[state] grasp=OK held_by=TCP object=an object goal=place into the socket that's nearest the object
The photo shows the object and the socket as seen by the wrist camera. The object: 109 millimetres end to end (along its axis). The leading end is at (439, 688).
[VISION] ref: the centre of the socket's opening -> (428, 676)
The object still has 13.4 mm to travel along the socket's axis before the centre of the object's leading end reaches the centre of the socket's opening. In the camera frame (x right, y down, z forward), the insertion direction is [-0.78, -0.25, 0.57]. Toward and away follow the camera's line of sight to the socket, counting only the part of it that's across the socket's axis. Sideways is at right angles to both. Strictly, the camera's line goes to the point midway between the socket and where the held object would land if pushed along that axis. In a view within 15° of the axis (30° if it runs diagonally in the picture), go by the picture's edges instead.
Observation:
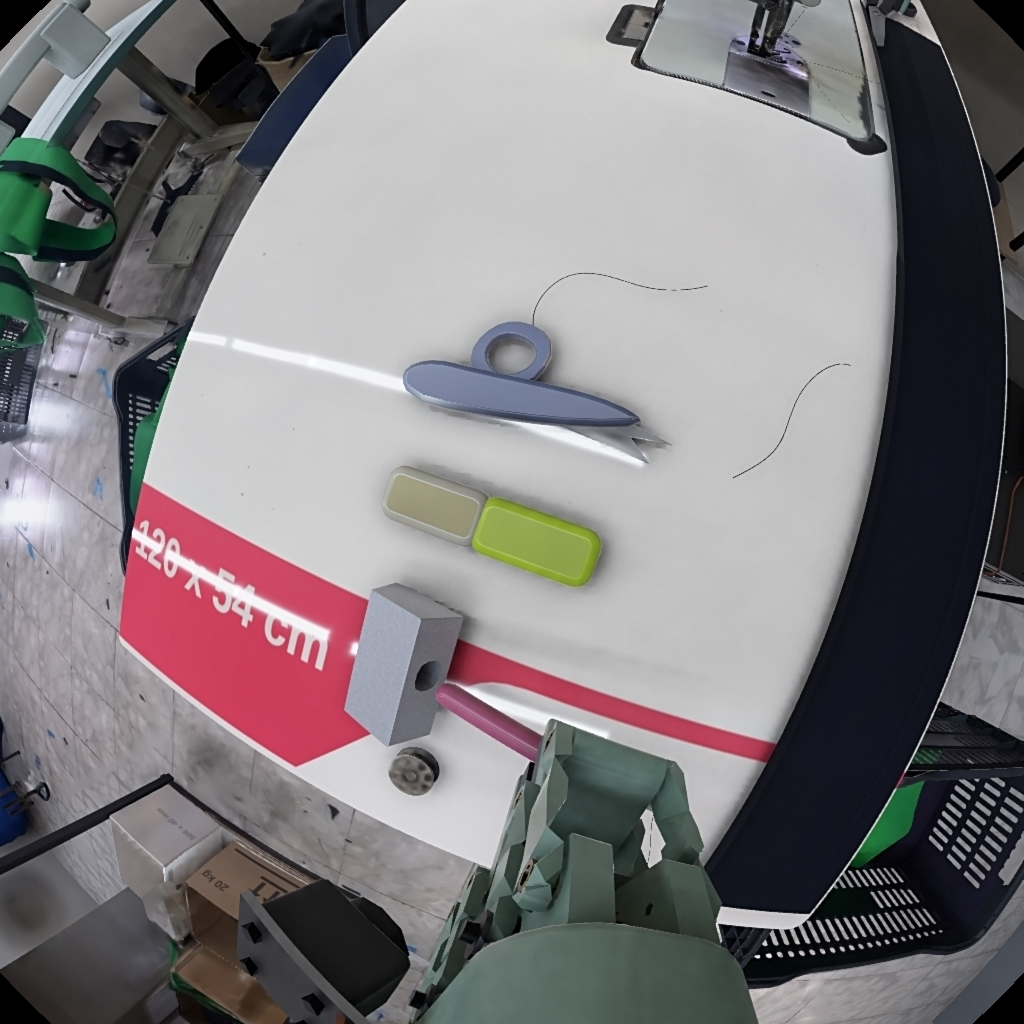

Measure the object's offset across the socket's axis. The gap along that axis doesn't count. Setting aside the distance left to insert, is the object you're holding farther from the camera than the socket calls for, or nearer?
Nearer
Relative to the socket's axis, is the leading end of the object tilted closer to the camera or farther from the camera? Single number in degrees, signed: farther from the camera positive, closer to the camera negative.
-8
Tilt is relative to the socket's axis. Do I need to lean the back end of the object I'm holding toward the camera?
Yes.
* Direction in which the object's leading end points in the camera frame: [-0.82, -0.33, 0.46]
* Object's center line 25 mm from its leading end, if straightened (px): (484, 717)
